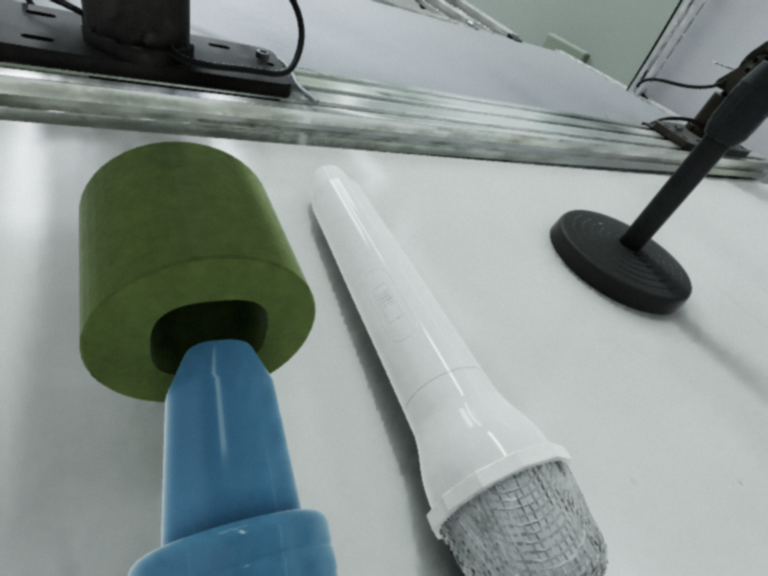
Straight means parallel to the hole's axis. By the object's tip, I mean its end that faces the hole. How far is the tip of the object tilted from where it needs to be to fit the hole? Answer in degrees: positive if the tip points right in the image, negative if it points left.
+6.9°
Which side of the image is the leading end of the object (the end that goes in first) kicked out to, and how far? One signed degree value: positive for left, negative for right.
-6.9°
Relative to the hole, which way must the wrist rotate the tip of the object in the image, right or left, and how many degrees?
Left, 6.9 degrees
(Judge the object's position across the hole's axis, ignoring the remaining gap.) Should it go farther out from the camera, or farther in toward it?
Farther in toward the camera, 2.6 mm.
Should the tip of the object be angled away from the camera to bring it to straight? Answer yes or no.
yes
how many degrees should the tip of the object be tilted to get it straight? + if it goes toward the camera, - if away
-8.5°
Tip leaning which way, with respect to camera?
Toward the camera.
